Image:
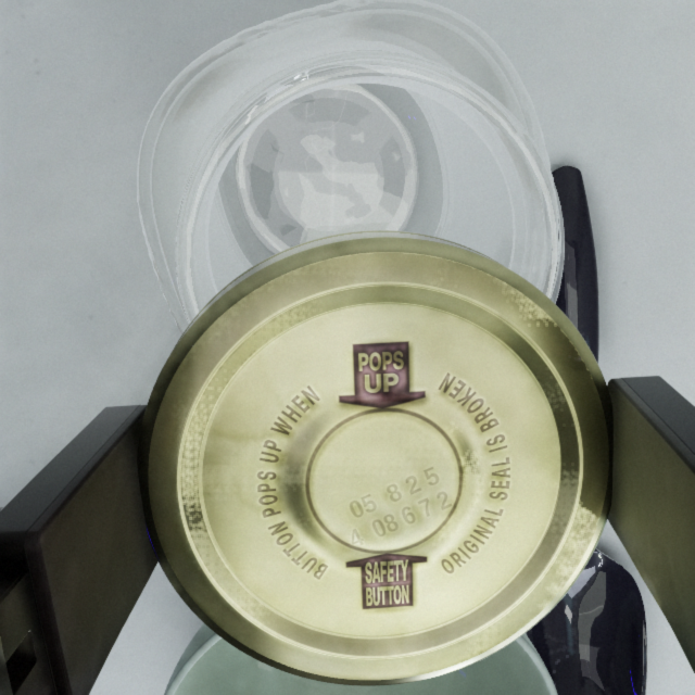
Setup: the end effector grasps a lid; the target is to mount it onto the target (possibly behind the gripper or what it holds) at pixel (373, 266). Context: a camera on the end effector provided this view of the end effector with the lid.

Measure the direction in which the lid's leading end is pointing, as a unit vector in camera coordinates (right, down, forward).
[-0.06, -0.25, 0.97]
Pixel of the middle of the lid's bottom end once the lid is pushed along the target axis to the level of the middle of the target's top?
(370, 433)
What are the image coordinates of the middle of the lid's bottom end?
(375, 455)
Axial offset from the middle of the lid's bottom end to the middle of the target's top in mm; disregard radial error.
Can't tell exactly when looking along the axis: roughly 4 to 16 mm. A look from the side would help.
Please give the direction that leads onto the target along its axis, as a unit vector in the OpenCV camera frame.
[-0.06, -0.30, 0.95]
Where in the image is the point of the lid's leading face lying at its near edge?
(304, 241)
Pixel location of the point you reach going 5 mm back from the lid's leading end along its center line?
(379, 469)
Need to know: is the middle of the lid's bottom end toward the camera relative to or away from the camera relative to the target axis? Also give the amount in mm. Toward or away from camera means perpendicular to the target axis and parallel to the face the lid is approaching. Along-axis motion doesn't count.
Away, 26 mm
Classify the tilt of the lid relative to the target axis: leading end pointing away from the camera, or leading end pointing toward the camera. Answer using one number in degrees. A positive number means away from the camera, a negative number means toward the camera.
3
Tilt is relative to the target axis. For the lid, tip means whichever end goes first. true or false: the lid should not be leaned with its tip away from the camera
true
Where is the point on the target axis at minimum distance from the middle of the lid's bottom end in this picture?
(379, 277)
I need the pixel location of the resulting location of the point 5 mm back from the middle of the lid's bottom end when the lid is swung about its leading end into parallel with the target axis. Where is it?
(379, 470)
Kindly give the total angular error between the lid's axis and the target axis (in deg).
3°
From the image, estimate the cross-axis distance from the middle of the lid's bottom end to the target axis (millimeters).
27 mm
